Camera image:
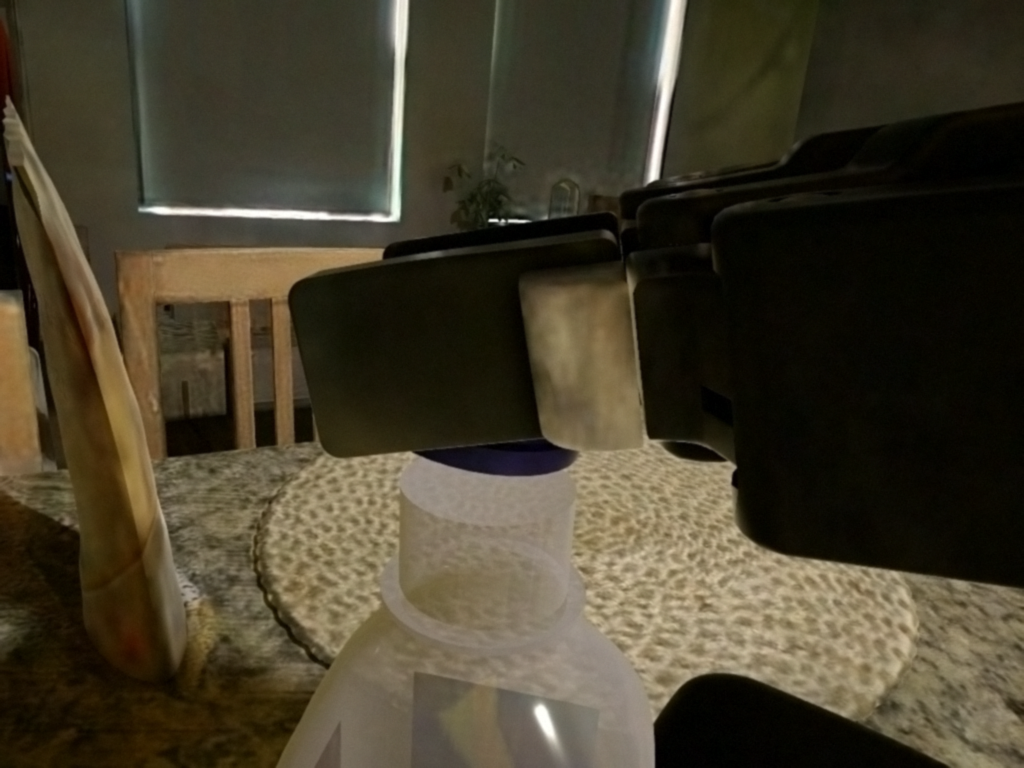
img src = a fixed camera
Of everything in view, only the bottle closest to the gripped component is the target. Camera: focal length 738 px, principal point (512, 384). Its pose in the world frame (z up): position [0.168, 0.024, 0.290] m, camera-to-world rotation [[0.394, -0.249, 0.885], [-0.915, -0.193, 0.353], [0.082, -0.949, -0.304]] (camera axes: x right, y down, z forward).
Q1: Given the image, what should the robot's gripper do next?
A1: Tilt the gripped component's rear end 8° left, pivoting on its lower end. Move the gripped component 2.5 mm right. Then slide it straight on.

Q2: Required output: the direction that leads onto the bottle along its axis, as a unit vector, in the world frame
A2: [0.00, 0.00, -1.00]

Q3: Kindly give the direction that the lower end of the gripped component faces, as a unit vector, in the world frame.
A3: [-0.04, 0.13, -0.99]

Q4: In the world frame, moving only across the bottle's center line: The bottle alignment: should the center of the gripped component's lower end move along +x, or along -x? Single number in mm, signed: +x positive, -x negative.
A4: 0.7

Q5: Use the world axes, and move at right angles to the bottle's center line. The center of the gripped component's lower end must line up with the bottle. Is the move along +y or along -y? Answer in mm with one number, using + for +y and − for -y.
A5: -2.4

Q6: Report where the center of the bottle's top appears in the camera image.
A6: (488, 481)

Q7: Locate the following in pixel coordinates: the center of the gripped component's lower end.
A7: (476, 425)

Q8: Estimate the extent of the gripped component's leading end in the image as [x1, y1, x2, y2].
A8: [369, 384, 579, 477]

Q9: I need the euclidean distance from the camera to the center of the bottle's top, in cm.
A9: 11.0 cm

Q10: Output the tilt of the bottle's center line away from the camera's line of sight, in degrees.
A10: 65°

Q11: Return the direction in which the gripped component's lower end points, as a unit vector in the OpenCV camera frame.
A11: [-0.22, 0.92, 0.32]

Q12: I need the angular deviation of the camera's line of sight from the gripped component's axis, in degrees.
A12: 68°

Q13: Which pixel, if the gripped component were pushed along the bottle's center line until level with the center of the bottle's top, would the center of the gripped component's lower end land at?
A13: (472, 479)

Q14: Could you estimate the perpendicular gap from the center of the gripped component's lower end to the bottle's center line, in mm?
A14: 2.5 mm
